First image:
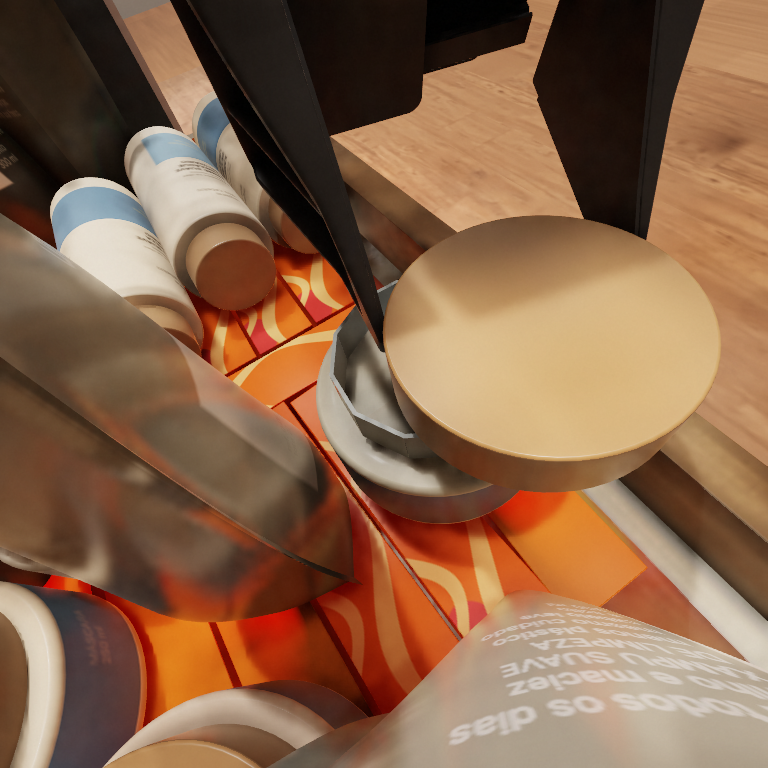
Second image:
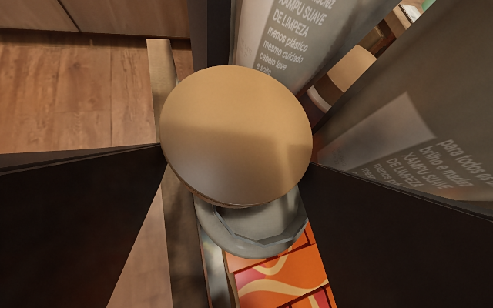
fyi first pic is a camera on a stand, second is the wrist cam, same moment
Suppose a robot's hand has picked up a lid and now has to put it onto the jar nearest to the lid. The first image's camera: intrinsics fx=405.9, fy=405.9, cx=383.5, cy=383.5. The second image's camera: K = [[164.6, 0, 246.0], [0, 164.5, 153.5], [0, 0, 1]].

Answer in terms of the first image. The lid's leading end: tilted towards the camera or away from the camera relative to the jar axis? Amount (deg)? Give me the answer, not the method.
0°
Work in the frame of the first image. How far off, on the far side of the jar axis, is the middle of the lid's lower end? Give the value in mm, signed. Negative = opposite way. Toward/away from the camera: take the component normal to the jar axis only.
-12.7
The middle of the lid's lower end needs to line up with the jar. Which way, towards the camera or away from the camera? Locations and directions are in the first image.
away
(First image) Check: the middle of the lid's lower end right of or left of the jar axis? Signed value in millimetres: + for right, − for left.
29.4
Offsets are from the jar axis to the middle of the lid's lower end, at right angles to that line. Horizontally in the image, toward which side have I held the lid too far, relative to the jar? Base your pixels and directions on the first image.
The right.
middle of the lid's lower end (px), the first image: (526, 359)
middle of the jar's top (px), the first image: (428, 344)
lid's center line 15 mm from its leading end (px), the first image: (534, 324)
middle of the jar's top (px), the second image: (265, 185)
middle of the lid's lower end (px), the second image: (236, 140)
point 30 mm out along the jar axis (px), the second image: (286, 176)
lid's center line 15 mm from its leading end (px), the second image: (241, 129)
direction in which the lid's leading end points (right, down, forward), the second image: [-0.23, 0.32, 0.92]
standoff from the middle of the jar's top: 10.7 mm
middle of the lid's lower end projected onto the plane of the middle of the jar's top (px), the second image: (234, 147)
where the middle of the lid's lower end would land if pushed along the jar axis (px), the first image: (521, 380)
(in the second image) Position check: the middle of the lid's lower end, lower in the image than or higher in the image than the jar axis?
higher
